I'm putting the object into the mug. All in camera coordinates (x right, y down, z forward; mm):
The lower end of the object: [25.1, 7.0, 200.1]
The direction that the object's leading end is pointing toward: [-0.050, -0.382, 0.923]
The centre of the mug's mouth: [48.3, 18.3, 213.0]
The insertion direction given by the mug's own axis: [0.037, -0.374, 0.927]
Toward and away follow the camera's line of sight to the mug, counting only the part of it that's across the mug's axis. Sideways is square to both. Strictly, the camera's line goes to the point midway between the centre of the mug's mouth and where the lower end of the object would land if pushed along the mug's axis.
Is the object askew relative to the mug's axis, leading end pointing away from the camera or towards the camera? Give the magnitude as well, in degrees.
2 degrees towards
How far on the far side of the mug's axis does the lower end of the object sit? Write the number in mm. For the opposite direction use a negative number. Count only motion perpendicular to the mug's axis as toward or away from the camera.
-21.9
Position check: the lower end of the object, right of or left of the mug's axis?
Left
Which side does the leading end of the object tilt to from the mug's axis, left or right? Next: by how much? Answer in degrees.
5 degrees left
